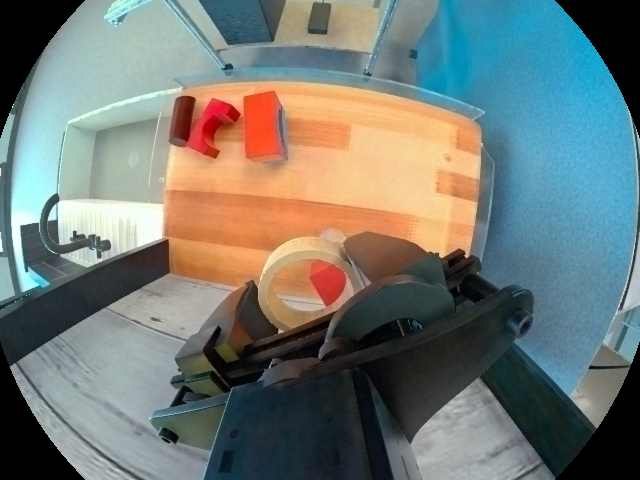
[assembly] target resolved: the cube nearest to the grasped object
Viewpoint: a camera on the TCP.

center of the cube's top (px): (341, 286)
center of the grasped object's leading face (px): (309, 280)
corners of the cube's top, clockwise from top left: (308, 277), (353, 254), (374, 295), (331, 316)
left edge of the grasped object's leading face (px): (263, 283)
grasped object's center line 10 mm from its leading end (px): (309, 292)
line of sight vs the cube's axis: 21°
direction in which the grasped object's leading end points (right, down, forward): [-0.07, -0.32, 0.95]
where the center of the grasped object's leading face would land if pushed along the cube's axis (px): (312, 262)
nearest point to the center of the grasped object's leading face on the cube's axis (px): (347, 311)

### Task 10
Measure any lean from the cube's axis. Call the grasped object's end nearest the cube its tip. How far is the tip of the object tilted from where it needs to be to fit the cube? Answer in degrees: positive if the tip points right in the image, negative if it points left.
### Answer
-4°

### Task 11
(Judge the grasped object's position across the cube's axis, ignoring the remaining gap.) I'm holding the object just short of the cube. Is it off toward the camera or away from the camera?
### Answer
It's off toward the camera.

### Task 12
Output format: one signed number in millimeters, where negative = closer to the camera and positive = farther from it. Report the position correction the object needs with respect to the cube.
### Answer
16.3

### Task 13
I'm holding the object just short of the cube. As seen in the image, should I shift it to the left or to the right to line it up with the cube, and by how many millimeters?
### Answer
To the right, 16.4 mm

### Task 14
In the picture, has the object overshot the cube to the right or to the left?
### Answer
It has overshot to the left.

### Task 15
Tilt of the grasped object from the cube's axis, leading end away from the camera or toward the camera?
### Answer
toward

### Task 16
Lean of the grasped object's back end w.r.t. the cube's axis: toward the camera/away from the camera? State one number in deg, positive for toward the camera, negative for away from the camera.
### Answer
-10
